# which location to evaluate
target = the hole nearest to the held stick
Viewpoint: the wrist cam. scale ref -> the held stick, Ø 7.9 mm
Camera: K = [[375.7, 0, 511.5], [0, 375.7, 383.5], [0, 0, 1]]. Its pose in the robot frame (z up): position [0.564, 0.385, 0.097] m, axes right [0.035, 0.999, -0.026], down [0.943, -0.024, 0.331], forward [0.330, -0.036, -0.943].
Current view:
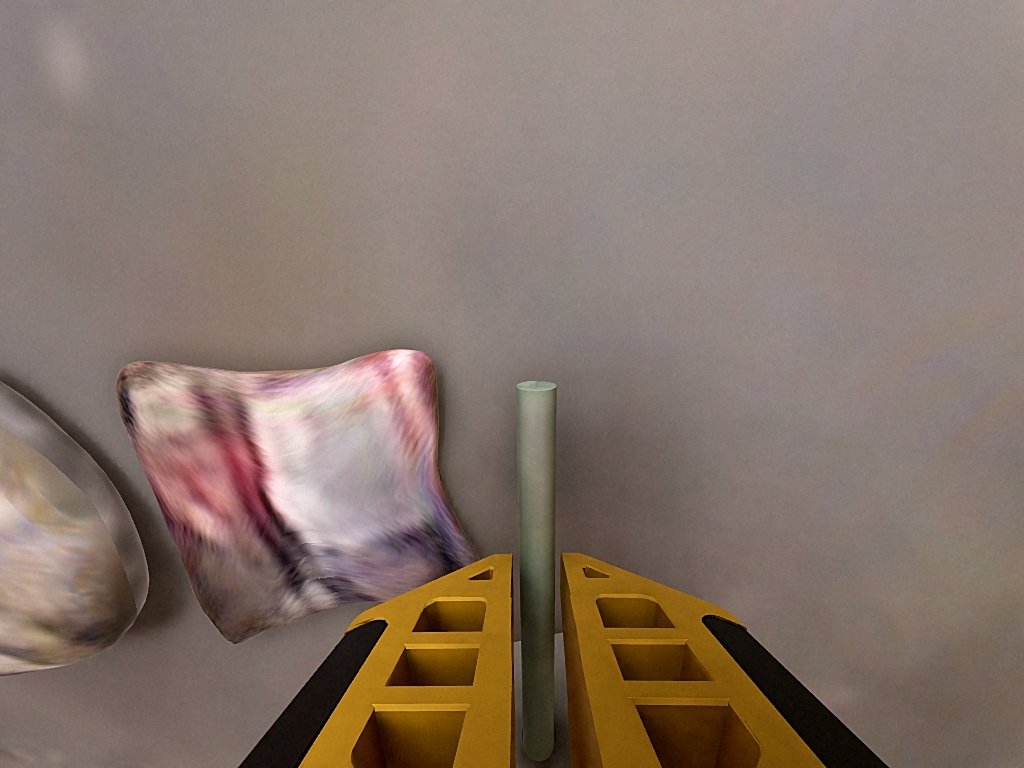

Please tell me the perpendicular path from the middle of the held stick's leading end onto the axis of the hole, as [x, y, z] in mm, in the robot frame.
[0.0, 0.4, -3.7]

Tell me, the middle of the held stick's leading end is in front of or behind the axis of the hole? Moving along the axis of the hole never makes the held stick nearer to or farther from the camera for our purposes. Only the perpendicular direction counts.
In front

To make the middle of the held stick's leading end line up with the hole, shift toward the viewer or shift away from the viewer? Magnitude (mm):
Away, 3.7 mm

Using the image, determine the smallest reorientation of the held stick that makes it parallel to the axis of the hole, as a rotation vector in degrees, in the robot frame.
[0, 5, 1]

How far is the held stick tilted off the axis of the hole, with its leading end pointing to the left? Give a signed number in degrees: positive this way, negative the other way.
1

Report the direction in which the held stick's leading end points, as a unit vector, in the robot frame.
[1.00, -0.01, 0.08]

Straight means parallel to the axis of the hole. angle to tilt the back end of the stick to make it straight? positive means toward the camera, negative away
+5°

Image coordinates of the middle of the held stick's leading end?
(538, 742)

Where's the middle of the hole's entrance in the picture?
(539, 733)

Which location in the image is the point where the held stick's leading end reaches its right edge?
(553, 743)

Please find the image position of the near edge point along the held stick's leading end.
(538, 761)

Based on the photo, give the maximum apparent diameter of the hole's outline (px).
43 px

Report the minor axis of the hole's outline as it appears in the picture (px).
35 px

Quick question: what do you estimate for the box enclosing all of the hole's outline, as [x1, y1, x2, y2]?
[521, 713, 557, 756]

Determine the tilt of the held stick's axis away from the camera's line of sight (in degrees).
32°

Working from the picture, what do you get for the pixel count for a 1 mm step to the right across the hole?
3.7

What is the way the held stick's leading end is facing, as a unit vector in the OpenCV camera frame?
[0.02, 0.97, 0.25]

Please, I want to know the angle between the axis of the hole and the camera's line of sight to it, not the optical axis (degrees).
28°

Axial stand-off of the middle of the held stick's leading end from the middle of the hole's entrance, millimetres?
3.4 mm

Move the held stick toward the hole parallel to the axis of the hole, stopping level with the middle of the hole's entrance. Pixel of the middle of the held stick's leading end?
(538, 750)

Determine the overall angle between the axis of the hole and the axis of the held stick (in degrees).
5°
